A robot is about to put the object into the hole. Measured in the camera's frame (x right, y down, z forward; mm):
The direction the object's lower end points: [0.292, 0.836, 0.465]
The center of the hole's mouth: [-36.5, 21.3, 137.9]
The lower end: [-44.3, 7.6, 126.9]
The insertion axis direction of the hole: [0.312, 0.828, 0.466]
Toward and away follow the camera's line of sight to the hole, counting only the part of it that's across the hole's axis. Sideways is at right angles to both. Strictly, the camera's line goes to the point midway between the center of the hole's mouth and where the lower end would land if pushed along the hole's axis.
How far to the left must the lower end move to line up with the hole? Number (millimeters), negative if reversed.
-3.1
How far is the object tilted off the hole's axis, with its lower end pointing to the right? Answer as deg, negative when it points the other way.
-1
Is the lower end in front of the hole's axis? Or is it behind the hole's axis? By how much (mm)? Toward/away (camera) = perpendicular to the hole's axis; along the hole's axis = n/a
In front, 1.5 mm
